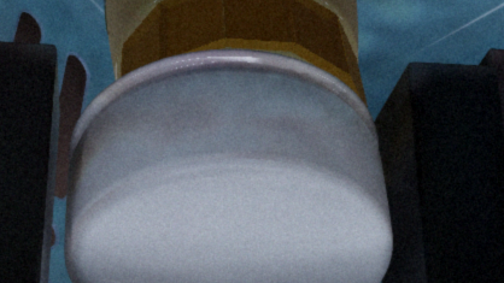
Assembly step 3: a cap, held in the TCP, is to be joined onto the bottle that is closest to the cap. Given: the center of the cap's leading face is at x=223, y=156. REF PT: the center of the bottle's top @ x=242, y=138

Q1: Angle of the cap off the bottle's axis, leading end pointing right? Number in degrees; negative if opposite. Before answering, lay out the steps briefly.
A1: Leading end at x=223, y=156
10 mm back along its center line: x=226, y=219
If it were straight, that would be at x=227, y=214
The difference has a component of 1.1 px left
At about 8.32 px/mm, that's 1.1 / 8.32 = 0.1 mm
Its back end leans asin(0.1 / 10) = 1° that way, so its leading end points right
So: 1
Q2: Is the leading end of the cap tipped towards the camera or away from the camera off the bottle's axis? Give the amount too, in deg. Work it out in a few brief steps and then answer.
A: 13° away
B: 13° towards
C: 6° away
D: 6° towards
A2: If it were straight, the cap would be seen about 44° from end-on
It's seen about 50° from end-on
Its back end leans 50 - 44 = 6° away from the camera, so its leading end points towards the camera
So: D
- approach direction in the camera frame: [-0.03, -0.65, 0.76]
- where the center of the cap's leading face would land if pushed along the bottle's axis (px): x=222, y=139
